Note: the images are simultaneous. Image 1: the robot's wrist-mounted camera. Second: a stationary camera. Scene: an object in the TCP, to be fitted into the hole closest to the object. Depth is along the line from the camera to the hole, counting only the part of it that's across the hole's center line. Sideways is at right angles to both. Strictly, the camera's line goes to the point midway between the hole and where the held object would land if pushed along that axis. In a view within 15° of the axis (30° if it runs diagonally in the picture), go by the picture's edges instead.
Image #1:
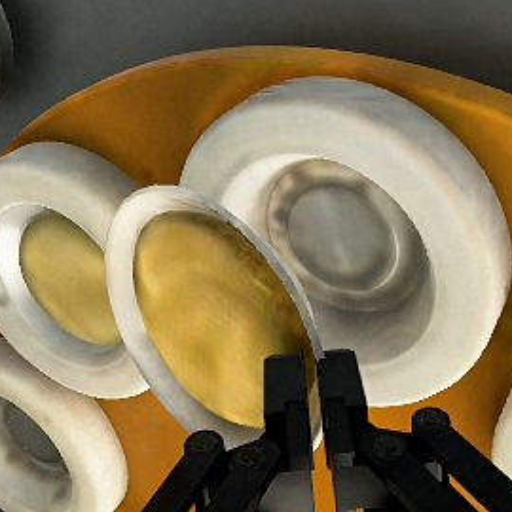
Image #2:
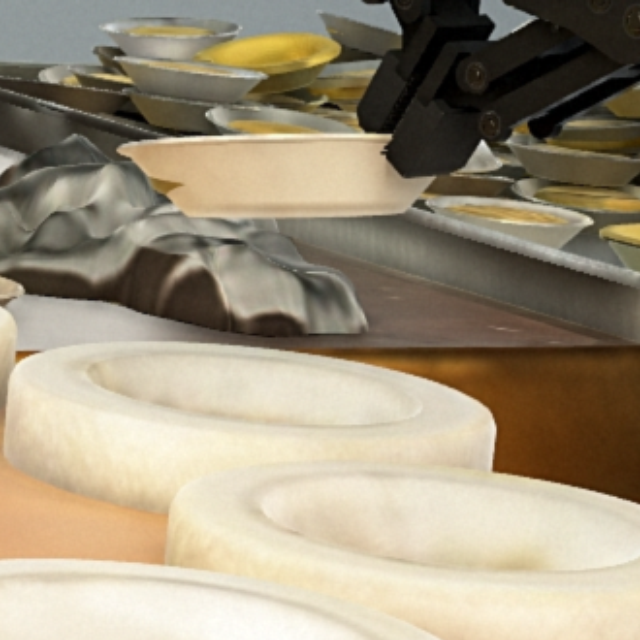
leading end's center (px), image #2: [295, 214]
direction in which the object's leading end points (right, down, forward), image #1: [0.64, -0.33, 0.70]
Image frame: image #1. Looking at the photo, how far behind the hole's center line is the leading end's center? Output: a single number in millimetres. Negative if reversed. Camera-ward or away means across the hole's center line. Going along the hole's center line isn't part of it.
-5.9
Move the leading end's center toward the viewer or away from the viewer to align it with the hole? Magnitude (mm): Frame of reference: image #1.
away, 5.9 mm
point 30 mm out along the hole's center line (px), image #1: [269, 321]
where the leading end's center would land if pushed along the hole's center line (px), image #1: [312, 236]
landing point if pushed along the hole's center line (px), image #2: [277, 387]
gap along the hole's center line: 37.5 mm
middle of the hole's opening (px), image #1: [320, 265]
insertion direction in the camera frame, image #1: [0.47, -0.39, 0.79]
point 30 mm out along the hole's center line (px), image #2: [268, 251]
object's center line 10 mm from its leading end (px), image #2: [294, 166]
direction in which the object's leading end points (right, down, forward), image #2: [0.02, 1.00, 0.08]
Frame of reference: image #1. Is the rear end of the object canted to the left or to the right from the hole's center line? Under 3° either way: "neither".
left
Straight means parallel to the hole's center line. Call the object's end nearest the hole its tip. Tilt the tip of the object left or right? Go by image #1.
Left
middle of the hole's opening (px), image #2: [254, 391]
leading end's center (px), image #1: [244, 305]
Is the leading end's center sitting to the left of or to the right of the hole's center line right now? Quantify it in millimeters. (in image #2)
right, 4.8 mm
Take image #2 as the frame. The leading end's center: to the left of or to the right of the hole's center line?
right
